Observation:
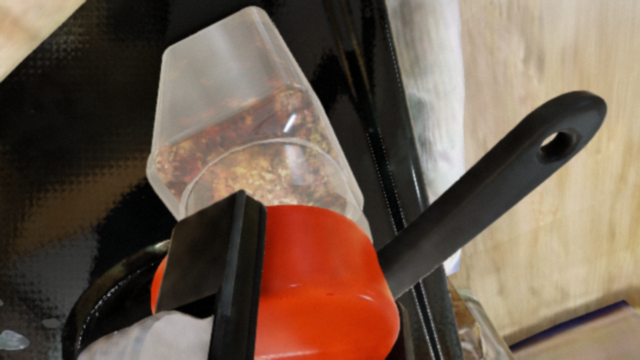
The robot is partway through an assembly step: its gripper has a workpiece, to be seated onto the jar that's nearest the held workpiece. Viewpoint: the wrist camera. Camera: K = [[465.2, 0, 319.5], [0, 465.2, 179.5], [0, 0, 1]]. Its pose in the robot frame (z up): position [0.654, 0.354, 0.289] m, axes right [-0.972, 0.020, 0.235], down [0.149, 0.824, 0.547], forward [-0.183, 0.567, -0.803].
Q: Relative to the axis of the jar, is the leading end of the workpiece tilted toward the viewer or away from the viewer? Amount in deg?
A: 7 degrees toward

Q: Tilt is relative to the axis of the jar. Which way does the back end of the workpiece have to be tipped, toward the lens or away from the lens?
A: Toward the lens

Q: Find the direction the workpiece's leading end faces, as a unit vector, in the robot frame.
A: [0.01, -0.12, -0.99]

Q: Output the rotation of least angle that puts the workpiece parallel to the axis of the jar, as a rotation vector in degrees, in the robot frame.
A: [7, 1, 0]

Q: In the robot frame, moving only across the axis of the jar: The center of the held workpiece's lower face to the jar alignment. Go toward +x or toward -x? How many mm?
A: 4.8 mm -x
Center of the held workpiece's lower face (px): (268, 284)
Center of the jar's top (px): (283, 263)
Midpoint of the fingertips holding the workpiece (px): (307, 255)
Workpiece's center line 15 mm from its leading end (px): (279, 335)
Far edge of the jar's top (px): (295, 323)
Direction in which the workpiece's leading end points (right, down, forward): [-0.25, -0.64, 0.73]
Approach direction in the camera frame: [-0.24, -0.55, 0.80]
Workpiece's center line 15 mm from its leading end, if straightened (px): (278, 331)
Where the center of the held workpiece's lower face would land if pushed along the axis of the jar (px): (265, 268)
